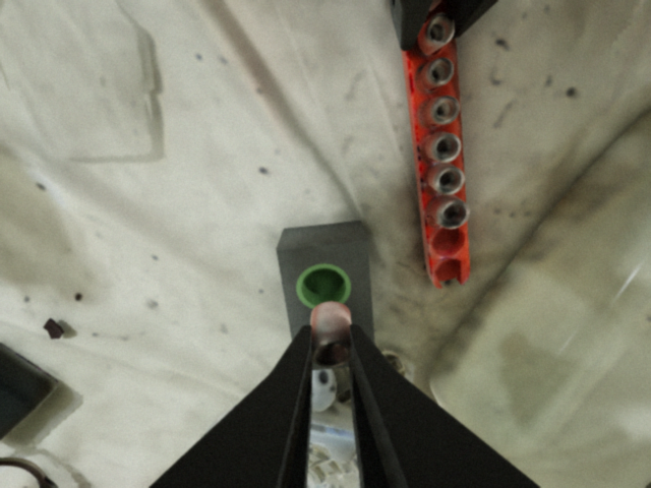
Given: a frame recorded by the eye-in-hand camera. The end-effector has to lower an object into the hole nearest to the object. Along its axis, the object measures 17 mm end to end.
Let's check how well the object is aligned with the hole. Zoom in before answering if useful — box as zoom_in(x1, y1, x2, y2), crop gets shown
zoom_in(250, 230, 410, 390)
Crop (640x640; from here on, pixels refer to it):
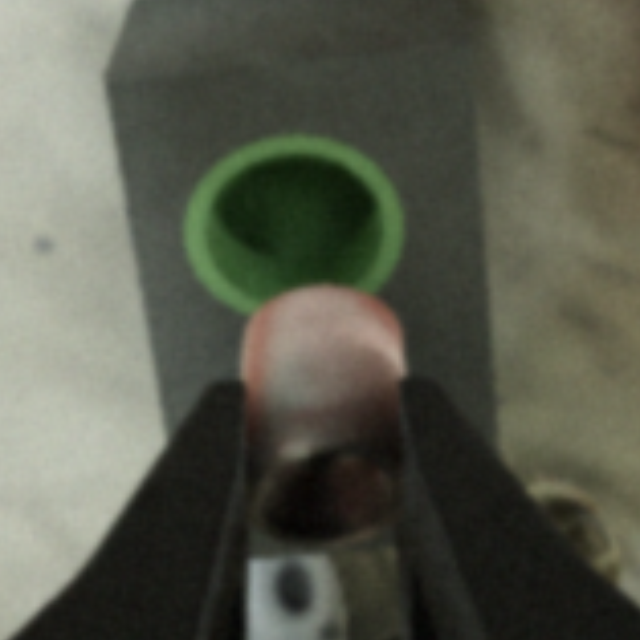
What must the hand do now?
Tilt the object's rear end 13° to the near side, pivoting on its leading end. Move the object 0.26 cm left. Then guide it straight in.
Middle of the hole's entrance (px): [294, 232]
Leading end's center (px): [322, 342]
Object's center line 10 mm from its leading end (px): [325, 430]
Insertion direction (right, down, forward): [0.00, -0.35, 0.94]
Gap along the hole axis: 2.09 cm
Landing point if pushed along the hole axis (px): [319, 231]
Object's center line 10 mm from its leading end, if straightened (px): [325, 410]
